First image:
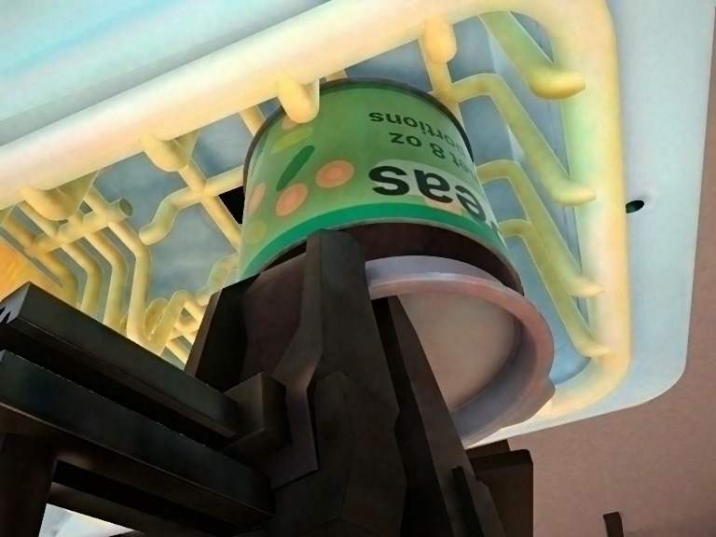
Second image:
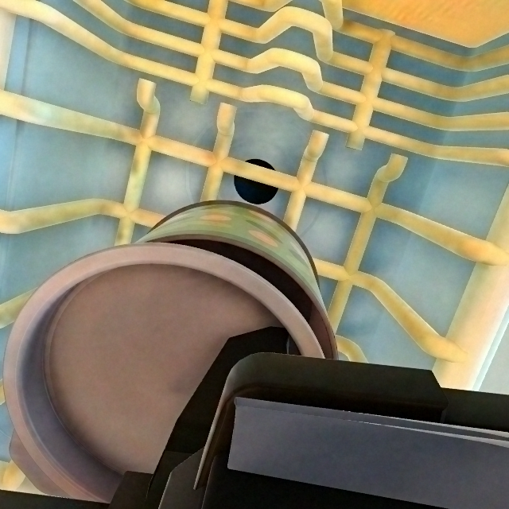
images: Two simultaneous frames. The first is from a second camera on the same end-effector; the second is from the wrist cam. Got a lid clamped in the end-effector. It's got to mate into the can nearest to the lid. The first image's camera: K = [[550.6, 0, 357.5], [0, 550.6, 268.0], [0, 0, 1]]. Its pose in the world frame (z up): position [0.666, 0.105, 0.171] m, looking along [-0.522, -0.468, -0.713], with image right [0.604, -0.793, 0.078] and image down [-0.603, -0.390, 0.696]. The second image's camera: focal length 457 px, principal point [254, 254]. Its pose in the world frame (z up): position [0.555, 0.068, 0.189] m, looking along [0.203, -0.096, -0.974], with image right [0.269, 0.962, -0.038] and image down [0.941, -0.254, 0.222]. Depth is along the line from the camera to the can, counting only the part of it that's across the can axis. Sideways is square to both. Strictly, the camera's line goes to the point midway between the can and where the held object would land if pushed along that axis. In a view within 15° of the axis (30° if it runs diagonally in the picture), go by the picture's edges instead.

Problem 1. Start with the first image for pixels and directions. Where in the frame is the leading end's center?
[389, 354]

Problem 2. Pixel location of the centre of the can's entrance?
[379, 330]

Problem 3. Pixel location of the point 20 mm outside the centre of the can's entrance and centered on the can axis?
[390, 410]

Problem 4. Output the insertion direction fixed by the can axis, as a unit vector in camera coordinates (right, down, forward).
[-0.08, -0.70, 0.71]

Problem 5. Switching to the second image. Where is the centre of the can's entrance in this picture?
[198, 370]

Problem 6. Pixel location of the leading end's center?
[175, 375]

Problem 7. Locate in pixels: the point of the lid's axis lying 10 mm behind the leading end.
[164, 402]

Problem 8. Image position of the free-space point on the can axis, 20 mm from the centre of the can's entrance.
[180, 421]

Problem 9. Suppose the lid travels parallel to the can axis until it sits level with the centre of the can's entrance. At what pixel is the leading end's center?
[179, 367]

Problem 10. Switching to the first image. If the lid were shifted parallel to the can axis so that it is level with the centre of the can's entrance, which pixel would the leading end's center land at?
[387, 340]

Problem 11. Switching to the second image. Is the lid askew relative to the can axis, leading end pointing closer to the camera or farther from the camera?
Closer

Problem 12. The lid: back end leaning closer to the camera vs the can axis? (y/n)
No
